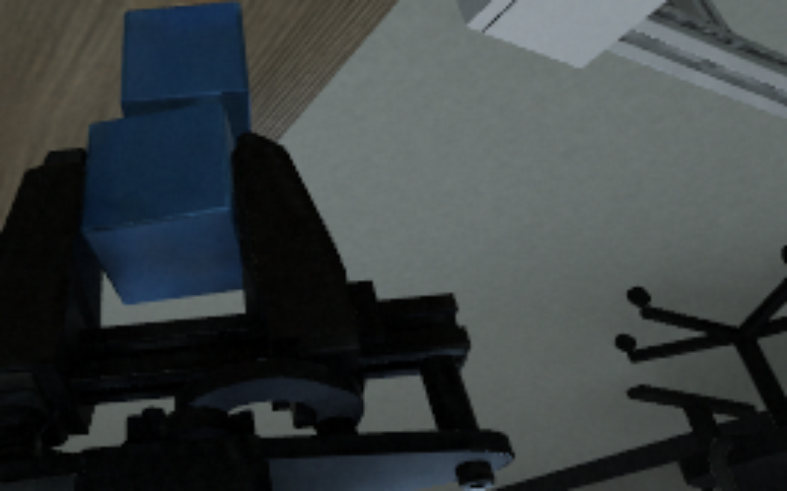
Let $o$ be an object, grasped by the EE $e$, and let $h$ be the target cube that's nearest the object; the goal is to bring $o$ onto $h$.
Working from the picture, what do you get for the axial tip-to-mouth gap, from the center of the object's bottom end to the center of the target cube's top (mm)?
3.7
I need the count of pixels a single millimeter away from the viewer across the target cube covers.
2.7
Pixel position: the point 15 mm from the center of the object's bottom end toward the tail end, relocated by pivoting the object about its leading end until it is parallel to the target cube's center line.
[170, 210]
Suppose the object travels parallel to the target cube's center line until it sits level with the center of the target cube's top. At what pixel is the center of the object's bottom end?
[170, 143]
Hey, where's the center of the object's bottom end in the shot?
[170, 155]
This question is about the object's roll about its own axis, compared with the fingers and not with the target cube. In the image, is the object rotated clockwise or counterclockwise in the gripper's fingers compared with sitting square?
counterclockwise
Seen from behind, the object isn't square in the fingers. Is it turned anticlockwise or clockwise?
anticlockwise
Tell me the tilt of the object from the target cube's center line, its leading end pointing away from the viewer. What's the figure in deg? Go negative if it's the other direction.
+4
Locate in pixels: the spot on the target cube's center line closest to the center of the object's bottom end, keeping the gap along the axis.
[189, 151]
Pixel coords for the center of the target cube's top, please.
[189, 139]
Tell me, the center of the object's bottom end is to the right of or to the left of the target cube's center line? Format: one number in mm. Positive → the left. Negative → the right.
+4.5
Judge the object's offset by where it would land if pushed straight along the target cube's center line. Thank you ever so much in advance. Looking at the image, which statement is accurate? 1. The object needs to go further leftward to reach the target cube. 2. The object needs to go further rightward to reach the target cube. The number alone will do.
2
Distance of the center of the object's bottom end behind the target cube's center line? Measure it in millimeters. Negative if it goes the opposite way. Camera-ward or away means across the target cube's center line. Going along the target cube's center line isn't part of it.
+1.3
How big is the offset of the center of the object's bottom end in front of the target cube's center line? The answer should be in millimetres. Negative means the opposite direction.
-1.3
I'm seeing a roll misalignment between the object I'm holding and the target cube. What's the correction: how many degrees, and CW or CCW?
7° CW
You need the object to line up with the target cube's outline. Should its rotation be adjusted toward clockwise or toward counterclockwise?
It should be adjusted toward clockwise.
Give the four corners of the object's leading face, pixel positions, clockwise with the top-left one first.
[87, 122], [223, 98], [244, 185], [125, 204]
